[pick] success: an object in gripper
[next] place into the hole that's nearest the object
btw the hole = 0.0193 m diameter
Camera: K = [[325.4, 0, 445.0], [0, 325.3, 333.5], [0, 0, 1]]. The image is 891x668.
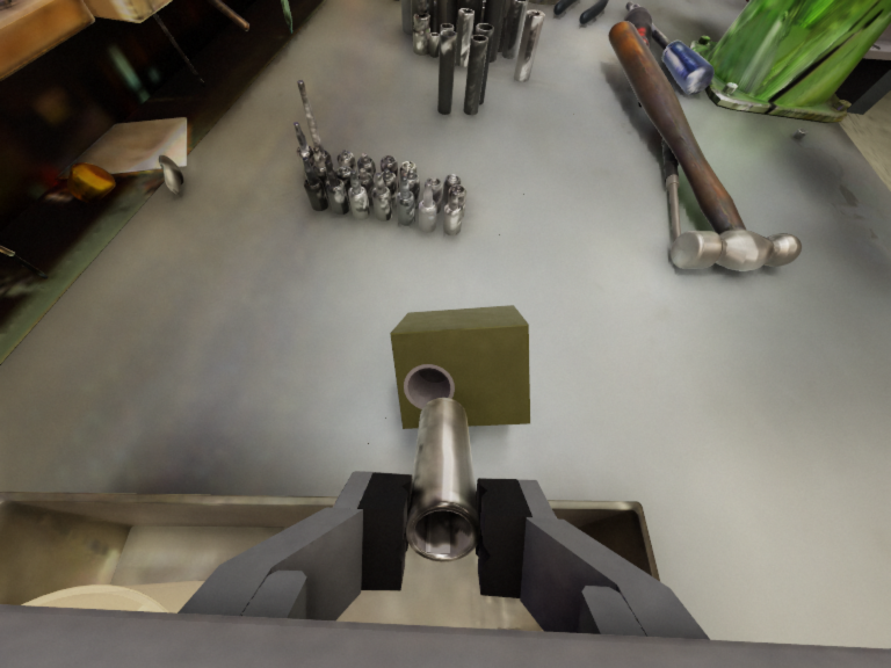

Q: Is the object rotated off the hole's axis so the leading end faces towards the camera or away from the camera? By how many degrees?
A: towards, 0.9°
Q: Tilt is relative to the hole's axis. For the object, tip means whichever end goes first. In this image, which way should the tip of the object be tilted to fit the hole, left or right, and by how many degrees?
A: Right, 4.0 degrees
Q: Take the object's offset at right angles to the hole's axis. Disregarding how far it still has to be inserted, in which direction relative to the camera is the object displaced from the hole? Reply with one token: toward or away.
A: toward
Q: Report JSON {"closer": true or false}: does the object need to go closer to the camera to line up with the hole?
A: {"closer": false}
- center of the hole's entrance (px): (429, 387)
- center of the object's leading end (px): (443, 417)
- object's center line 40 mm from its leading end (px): (442, 501)
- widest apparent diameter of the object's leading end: 47 px
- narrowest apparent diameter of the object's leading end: 40 px
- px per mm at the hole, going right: 2.2
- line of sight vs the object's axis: 31.3°
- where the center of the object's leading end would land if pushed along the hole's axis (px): (447, 388)
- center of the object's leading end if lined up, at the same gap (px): (421, 416)
